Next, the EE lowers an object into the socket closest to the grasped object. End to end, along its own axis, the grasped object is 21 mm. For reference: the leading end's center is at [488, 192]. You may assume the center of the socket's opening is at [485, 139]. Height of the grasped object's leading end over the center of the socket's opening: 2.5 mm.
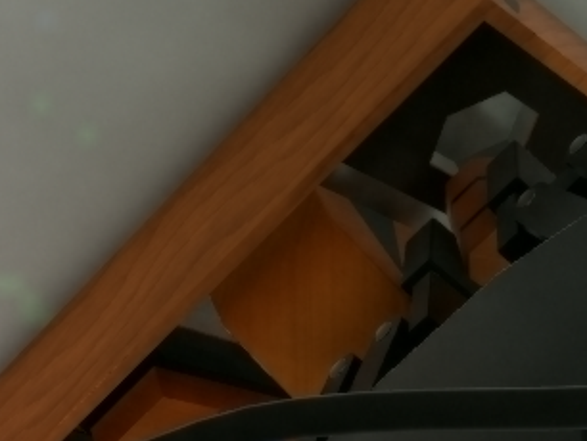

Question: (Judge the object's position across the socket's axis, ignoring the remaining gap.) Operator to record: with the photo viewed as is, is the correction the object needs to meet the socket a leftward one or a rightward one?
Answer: Rightward
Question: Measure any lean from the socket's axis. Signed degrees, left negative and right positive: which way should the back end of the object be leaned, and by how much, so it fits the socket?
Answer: +6°
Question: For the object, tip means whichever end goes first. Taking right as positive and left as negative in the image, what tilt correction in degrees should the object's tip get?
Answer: -6°
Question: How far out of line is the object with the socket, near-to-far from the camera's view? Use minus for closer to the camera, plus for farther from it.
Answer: +9.4 mm
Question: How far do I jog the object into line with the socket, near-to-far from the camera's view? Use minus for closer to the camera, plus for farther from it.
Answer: -9.4 mm
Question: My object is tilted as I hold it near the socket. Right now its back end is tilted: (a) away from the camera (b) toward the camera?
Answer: b
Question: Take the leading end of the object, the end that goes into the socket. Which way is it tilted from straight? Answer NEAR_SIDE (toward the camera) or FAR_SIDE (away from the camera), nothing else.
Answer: FAR_SIDE
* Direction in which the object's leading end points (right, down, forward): [-0.24, -0.59, 0.77]
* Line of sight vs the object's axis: 36°
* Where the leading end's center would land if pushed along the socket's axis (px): [482, 182]
